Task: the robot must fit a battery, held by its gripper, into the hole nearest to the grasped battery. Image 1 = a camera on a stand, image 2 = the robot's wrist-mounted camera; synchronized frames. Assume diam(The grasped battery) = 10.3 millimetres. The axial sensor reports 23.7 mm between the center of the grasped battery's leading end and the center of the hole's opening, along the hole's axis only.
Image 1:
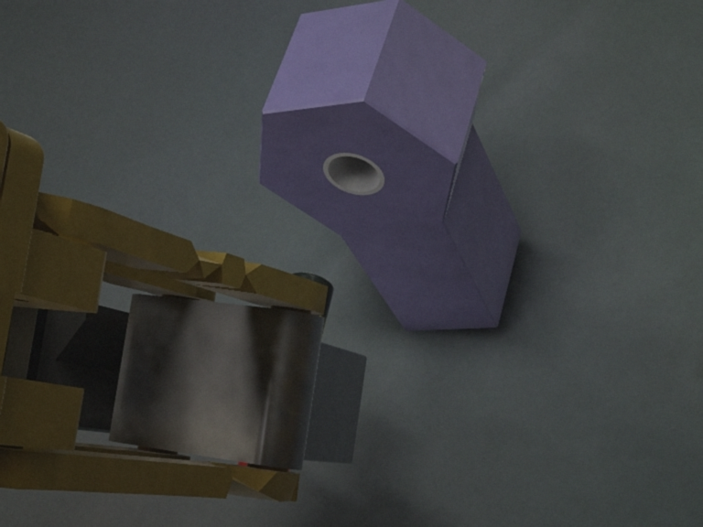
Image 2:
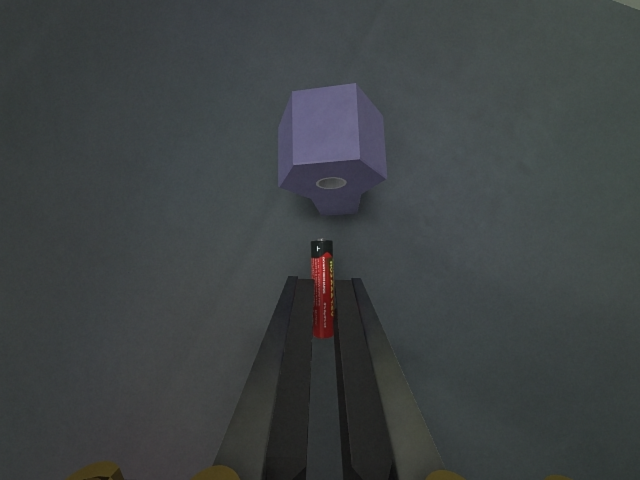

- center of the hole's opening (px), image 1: [353, 174]
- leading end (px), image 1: [311, 278]
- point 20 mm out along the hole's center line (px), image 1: [328, 246]
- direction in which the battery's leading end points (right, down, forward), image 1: [0.21, -0.88, 0.43]
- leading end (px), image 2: [321, 238]
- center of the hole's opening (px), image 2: [331, 183]
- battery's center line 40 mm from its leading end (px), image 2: [323, 325]
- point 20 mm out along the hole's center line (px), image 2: [332, 227]
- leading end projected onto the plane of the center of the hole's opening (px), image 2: [320, 188]
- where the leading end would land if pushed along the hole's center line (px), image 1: [341, 193]
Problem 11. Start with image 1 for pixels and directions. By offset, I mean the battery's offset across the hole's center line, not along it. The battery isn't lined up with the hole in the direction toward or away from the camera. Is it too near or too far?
Too far
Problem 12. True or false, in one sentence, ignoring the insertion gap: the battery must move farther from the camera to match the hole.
False, it must not move farther from the camera.
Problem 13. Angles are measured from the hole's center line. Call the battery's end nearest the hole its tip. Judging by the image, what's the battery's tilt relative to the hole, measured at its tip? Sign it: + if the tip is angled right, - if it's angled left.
-4°
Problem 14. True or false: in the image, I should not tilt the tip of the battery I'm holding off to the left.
True
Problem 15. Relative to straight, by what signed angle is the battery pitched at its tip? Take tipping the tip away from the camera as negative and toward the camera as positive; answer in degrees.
+9°
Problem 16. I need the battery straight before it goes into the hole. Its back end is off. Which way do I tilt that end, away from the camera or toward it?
Toward the camera.
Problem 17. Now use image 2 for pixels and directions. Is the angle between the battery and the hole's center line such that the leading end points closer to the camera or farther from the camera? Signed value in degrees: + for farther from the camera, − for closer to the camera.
-10
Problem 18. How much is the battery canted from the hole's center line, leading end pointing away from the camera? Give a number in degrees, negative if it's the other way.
-10
